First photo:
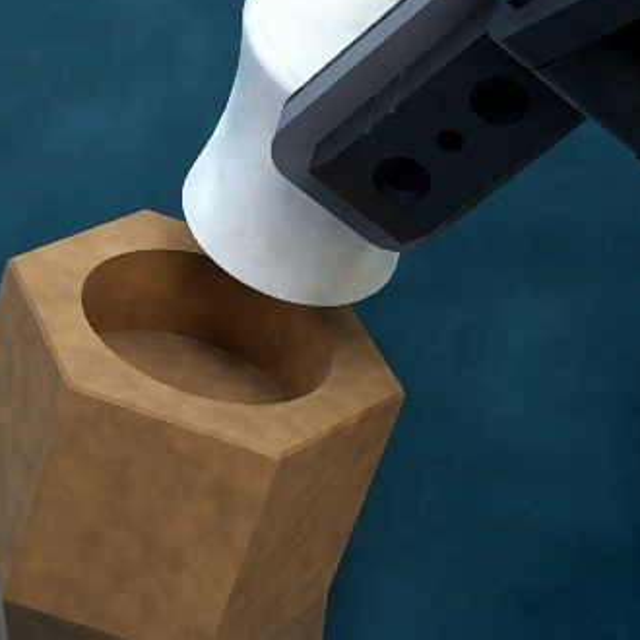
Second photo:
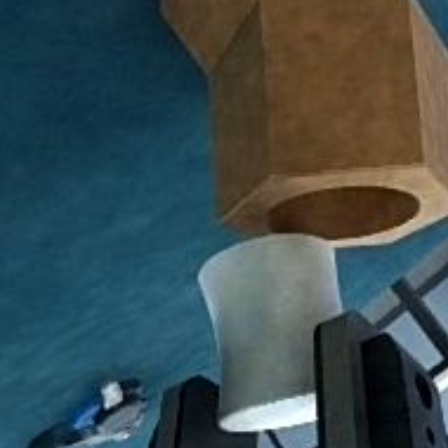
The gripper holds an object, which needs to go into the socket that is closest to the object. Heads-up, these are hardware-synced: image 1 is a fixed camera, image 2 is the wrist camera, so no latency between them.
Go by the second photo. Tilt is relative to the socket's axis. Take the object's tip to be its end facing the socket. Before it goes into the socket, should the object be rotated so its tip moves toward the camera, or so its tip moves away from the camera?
It should be rotated so its tip moves toward the camera.
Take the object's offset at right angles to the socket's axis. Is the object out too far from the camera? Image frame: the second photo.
Yes
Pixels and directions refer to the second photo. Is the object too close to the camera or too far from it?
Too far
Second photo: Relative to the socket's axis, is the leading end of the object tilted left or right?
Left
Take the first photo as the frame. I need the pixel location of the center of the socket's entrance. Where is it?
(209, 324)
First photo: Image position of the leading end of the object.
(291, 221)
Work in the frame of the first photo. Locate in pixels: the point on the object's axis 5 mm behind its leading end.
(304, 193)
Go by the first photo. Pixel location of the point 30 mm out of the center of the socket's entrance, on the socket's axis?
(280, 115)
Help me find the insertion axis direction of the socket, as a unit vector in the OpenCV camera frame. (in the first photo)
[-0.32, 0.81, 0.49]
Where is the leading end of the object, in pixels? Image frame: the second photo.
(267, 268)
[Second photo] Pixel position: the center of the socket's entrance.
(341, 216)
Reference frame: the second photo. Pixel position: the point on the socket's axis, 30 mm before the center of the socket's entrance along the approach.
(353, 363)
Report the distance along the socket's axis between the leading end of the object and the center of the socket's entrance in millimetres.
8.8 mm
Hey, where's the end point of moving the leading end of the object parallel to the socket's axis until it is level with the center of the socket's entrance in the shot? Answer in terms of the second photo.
(264, 226)
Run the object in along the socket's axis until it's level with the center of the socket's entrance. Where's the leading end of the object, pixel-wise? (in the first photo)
(271, 279)
